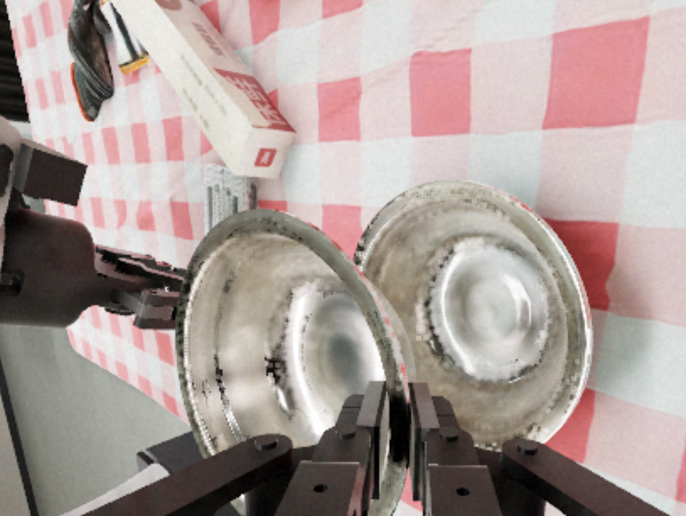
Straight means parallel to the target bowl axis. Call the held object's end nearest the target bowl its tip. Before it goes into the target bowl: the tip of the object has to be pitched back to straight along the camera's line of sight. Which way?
Toward the lens

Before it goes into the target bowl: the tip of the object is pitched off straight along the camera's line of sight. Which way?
Away from the lens

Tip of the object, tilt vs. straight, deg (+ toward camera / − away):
-5°

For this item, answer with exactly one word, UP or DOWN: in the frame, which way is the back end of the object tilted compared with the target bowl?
UP

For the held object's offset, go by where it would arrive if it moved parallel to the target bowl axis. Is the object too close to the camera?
No.
